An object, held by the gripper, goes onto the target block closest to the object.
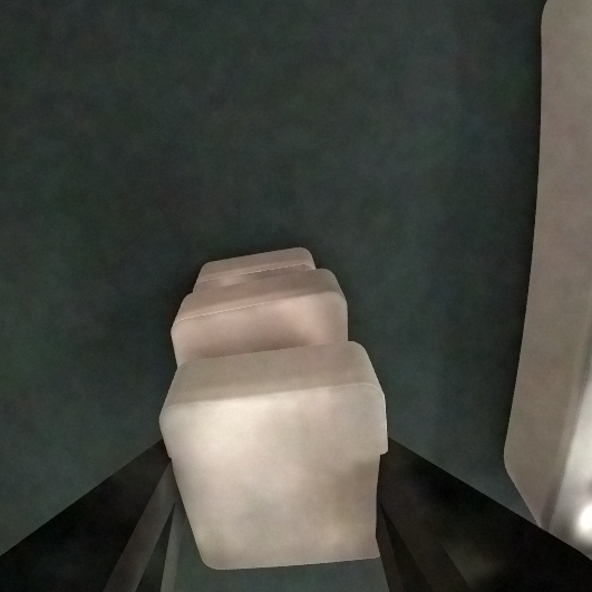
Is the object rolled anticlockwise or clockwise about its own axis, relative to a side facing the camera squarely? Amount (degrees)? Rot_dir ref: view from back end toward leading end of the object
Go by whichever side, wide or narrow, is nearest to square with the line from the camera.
6° anticlockwise

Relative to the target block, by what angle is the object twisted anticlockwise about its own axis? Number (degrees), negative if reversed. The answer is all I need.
-1

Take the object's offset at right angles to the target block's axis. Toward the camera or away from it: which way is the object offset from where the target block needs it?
Away

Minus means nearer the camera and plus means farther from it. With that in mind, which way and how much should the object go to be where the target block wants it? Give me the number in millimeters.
-5.4 mm

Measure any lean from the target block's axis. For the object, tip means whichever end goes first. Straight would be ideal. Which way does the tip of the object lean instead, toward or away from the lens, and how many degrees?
Away from the lens, 2°

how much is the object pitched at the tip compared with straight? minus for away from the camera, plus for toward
-2°

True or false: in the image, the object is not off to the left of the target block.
True

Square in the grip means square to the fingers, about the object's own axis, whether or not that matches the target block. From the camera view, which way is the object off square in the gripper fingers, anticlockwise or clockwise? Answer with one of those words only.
anticlockwise

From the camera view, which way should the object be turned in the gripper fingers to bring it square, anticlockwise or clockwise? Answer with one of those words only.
clockwise

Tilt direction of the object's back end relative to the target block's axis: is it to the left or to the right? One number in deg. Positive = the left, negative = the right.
1

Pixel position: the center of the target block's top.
(266,382)

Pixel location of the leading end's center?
(281,434)

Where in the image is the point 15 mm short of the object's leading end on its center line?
(283,473)

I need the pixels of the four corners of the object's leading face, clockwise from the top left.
(172,361), (365,335), (377,496), (211,517)

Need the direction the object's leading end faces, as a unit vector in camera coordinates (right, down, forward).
[-0.01, -0.39, 0.92]

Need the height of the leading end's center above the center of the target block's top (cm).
1.52

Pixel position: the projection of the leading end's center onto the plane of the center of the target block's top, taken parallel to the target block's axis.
(279,401)
